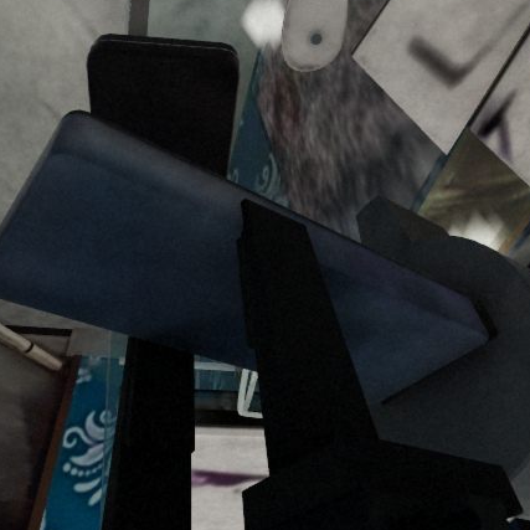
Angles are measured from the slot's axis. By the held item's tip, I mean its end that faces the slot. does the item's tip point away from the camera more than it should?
yes

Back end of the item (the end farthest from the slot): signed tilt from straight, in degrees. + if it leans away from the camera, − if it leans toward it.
-4°

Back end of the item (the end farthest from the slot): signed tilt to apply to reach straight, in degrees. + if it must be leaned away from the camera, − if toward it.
4°

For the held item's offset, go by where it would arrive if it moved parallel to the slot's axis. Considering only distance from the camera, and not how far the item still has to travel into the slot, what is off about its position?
It is too close to the camera

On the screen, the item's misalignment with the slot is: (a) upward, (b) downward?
(b) downward

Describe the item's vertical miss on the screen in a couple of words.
Too far down
